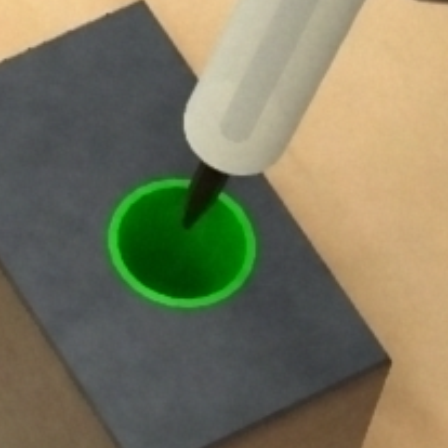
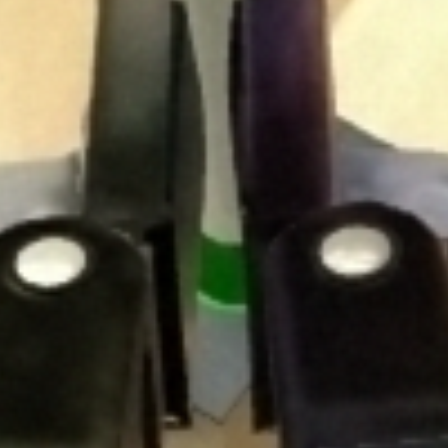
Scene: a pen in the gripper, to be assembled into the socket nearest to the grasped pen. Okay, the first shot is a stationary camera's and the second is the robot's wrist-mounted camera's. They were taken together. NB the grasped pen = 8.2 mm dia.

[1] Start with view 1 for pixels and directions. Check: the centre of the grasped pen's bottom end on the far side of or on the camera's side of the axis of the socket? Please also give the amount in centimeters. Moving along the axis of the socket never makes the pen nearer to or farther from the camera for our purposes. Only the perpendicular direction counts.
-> 0.0 cm
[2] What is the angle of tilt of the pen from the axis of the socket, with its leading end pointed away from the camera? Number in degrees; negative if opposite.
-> 1
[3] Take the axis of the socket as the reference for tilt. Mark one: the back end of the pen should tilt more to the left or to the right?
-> left
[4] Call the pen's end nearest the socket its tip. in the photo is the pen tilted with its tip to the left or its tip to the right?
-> left
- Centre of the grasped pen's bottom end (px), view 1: (186, 225)
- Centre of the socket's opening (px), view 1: (182, 242)
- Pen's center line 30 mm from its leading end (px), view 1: (281, 36)
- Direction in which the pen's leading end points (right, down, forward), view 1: [-0.16, 0.45, 0.88]
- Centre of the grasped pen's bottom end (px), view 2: (238, 253)
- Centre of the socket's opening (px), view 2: (236, 262)
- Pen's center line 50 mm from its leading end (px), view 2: (219, 81)
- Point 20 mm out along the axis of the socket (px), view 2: (227, 184)
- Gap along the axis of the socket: 0.2 cm
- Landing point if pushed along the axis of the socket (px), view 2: (238, 261)
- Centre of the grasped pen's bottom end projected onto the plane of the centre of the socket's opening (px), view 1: (183, 239)
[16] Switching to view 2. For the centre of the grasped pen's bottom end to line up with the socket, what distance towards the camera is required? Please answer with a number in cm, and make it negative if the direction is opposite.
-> 0.0
